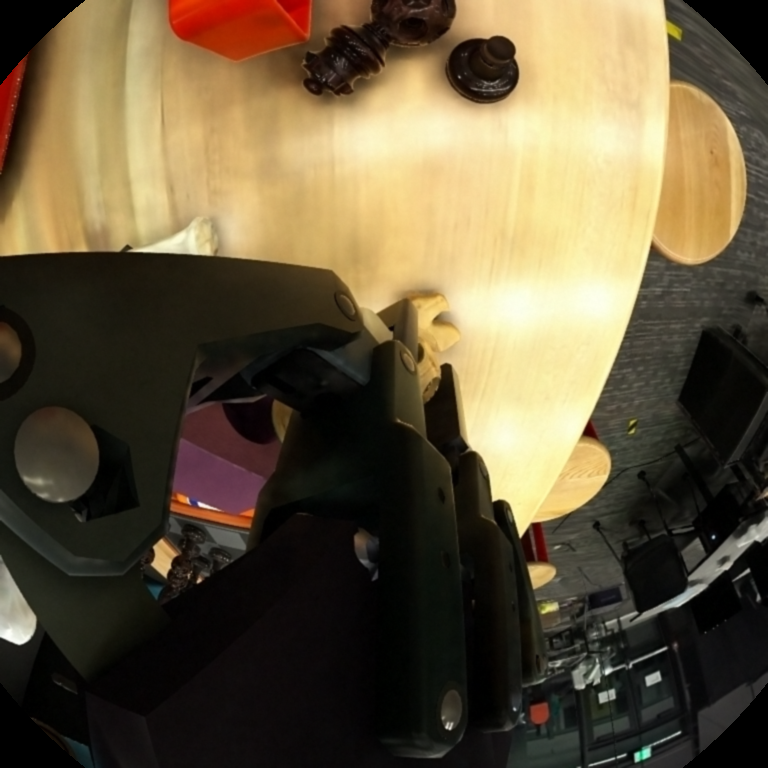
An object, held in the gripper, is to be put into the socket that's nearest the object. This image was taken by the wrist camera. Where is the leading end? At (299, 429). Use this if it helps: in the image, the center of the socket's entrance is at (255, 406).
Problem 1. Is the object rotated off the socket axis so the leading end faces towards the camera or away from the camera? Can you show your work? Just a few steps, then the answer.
If it were straight, the object would be seen about 52° from end-on
It's seen about 56° from end-on
Its rear end leans 56 - 52 = 4° away from the camera, so its leading end points towards the camera
=> Towards

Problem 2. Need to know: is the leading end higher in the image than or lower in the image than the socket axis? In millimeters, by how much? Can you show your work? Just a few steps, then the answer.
Leading end at (299, 429), socket at (255, 406)
Gap along the axis ≈ 17.7 mm
Pushed straight in, it lands at (270, 446)
Its miss has a component of 41.4 px down in the image
Scale that way ≈ 2.46 px/mm
Offset = 41.4 / 2.46 = 16.8 mm
=> Lower, 16.8 mm
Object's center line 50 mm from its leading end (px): (416, 363)
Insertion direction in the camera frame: [-0.81, 0.45, 0.38]
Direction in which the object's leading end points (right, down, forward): [-0.83, 0.47, 0.31]
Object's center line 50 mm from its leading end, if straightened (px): (414, 365)
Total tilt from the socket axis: 4°
